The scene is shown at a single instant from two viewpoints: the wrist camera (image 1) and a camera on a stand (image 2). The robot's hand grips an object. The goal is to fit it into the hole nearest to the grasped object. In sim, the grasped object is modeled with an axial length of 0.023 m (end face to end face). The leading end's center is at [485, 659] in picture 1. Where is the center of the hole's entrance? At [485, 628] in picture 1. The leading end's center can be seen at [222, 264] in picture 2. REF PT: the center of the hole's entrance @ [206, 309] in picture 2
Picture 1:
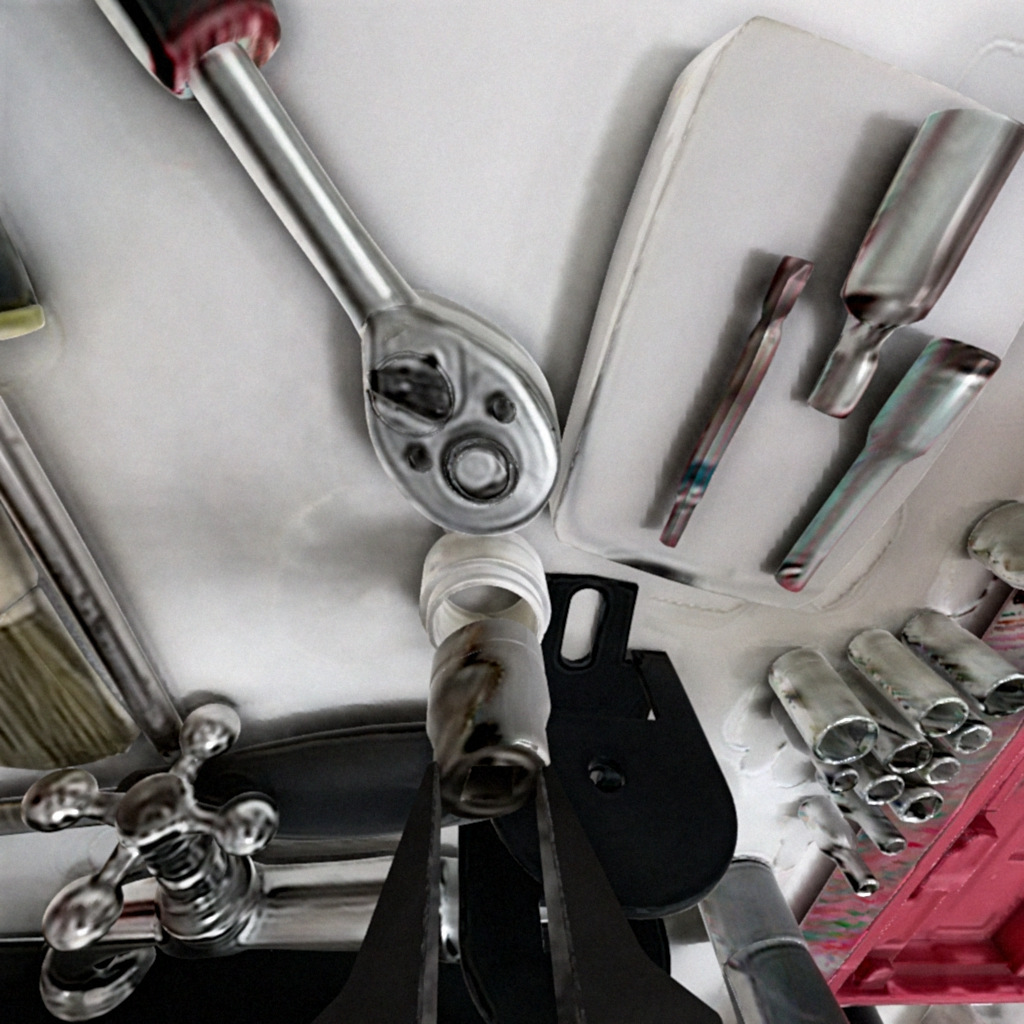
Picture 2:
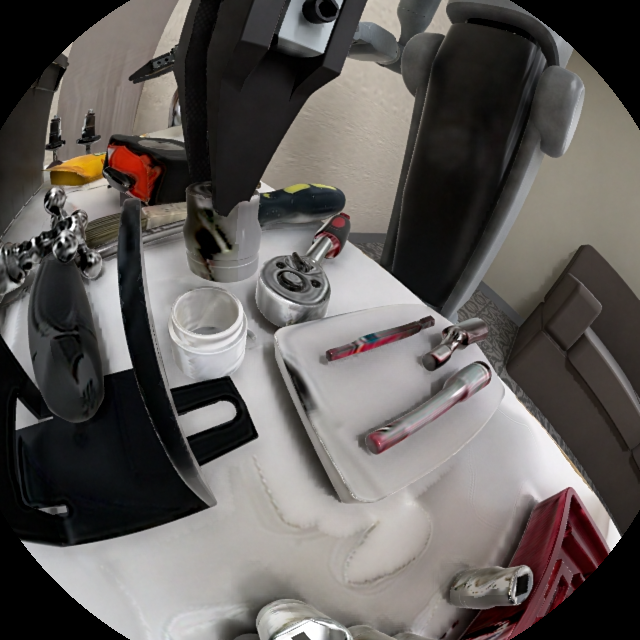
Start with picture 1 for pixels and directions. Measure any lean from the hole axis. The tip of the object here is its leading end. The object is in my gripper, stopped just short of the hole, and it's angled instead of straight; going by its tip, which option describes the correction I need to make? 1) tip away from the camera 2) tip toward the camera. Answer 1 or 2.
1

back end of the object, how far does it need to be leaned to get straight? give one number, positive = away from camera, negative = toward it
-4.0°

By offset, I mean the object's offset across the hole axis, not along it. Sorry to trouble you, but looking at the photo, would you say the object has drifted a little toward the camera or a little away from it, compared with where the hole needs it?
toward

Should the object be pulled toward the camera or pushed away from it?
pushed
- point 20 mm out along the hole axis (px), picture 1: [490, 701]
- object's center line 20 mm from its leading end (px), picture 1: [489, 760]
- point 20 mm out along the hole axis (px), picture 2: [209, 252]
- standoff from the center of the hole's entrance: 14.9 mm
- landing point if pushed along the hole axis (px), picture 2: [218, 303]
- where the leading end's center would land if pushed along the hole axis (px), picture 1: [482, 609]

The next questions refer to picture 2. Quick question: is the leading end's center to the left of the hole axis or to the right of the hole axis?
right
